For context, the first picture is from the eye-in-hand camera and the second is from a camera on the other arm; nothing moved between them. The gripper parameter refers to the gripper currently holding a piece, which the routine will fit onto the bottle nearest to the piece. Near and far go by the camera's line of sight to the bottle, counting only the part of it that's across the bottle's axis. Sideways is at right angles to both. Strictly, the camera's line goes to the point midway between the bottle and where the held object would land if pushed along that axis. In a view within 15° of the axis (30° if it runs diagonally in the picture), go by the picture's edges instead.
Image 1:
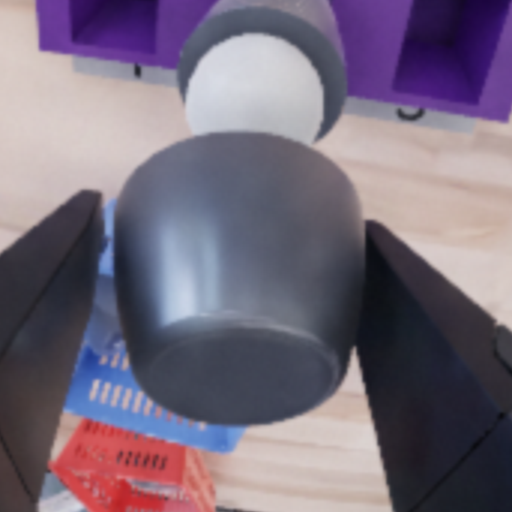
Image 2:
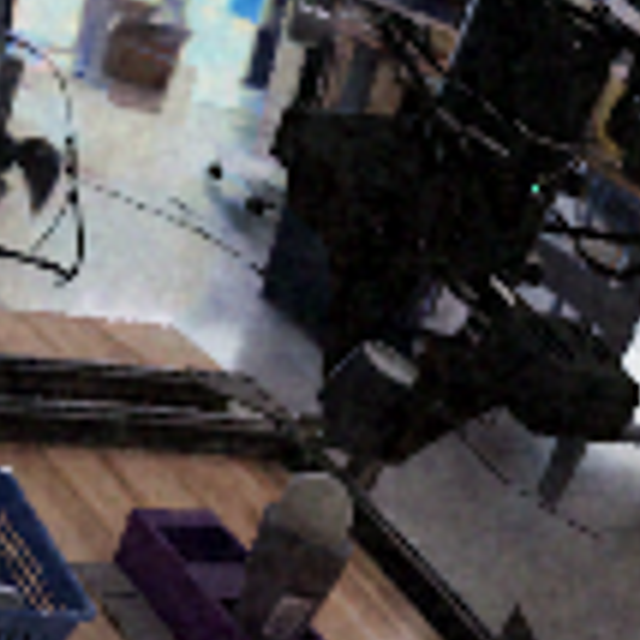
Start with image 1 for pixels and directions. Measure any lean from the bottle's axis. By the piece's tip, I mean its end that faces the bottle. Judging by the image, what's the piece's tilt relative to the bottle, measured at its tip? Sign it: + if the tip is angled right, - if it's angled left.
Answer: -9°
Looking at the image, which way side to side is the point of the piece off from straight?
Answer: Left
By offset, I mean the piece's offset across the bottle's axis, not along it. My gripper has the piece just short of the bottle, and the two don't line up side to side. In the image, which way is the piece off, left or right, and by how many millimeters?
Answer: Right, 3 mm
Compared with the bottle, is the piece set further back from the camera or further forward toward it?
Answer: Further forward
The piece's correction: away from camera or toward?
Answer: Away from the camera.
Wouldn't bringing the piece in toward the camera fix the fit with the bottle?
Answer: No
